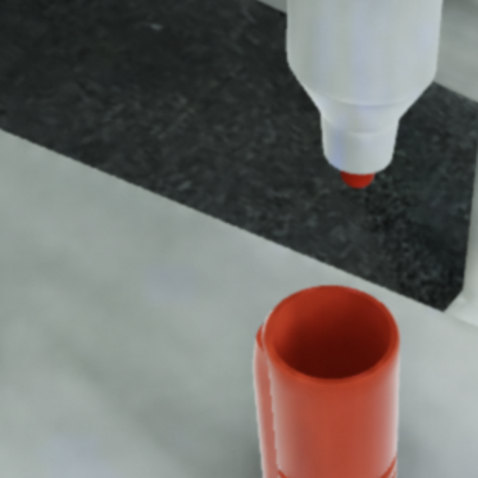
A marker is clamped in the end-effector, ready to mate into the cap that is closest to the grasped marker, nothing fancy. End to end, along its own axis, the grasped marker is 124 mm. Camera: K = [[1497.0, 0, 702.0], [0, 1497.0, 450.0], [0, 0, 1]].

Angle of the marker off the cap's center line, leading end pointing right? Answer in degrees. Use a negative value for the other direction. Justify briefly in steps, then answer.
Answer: Leading end at [356, 183]
20 mm back along its center line: [363, 25]
If it were straight, that would be at [358, 34]
The difference has a component of 5.1 px right
At about 10.6 px/mm, that's 5.1 / 10.6 = 0.5 mm
Its tail end leans asin(0.5 / 20) = 1° that way, so its leading end points left
=> -1

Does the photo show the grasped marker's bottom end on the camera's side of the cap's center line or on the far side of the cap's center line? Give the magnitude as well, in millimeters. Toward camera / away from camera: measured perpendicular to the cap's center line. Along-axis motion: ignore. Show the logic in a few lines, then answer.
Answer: Leading end at [356, 183], cap at [331, 334]
Gap along the axis ≈ 31.6 mm
Pushed straight in, it lands at [354, 366]
Its miss has a component of 32.4 px towards the camera
Scale that way ≈ 6.24 px/mm
Offset = 32.4 / 6.24 = 5.2 mm
=> camera's side, 5.2 mm

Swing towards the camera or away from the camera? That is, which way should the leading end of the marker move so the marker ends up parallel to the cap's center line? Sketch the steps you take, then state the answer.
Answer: Leading end at [356, 183]
20 mm back along its center line: [363, 25]
If it were straight, that would be at [358, 34]
The difference has a component of 9.7 px away from the camera
At about 6.78 px/mm, that's 9.7 / 6.78 = 1.4 mm
Its tail end leans asin(1.4 / 20) = 4° that way, so its leading end points towards the camera
=> away
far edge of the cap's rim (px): [332, 289]
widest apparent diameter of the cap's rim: 120 px
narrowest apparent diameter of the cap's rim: 90 px
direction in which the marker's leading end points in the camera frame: [-0.21, 0.64, 0.74]
